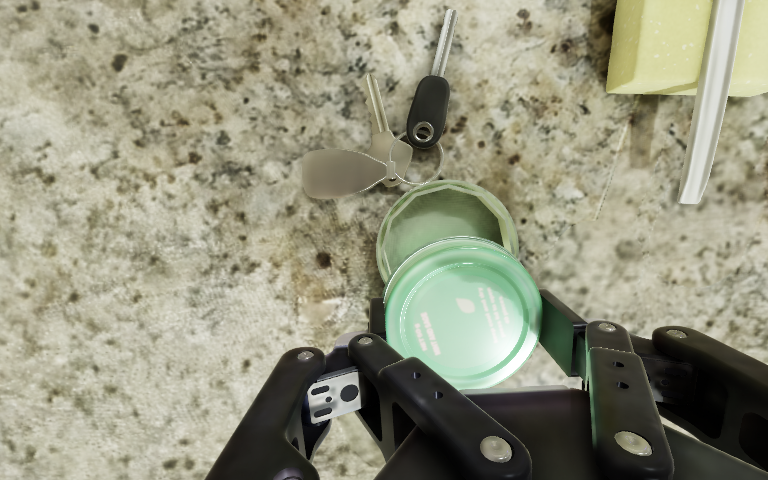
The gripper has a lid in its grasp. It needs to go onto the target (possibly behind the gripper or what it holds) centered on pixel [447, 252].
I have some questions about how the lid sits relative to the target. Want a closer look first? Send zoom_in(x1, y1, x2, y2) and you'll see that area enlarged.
zoom_in(320, 130, 670, 480)
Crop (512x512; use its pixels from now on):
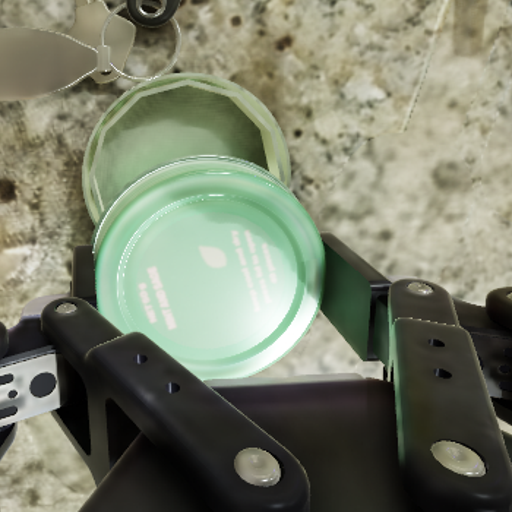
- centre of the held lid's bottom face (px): (200,263)
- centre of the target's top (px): (186,178)
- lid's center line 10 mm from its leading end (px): (207,277)
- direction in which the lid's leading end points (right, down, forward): [-0.01, -0.23, 0.97]
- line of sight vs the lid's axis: 27°
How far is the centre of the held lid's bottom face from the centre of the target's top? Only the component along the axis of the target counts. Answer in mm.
Can't tell exactly from nearly end-on: probably 0 to 10 mm. A look from the side would help.
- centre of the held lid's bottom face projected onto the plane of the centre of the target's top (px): (198,259)
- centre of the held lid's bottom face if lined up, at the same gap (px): (188,180)
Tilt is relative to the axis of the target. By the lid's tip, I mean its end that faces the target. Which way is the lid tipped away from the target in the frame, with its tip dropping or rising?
rising
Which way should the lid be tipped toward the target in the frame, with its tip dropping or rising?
dropping
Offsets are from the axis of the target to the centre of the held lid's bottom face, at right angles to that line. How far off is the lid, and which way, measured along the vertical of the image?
27.1 mm toward the bottom
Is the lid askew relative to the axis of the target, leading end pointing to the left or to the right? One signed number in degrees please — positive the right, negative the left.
-2
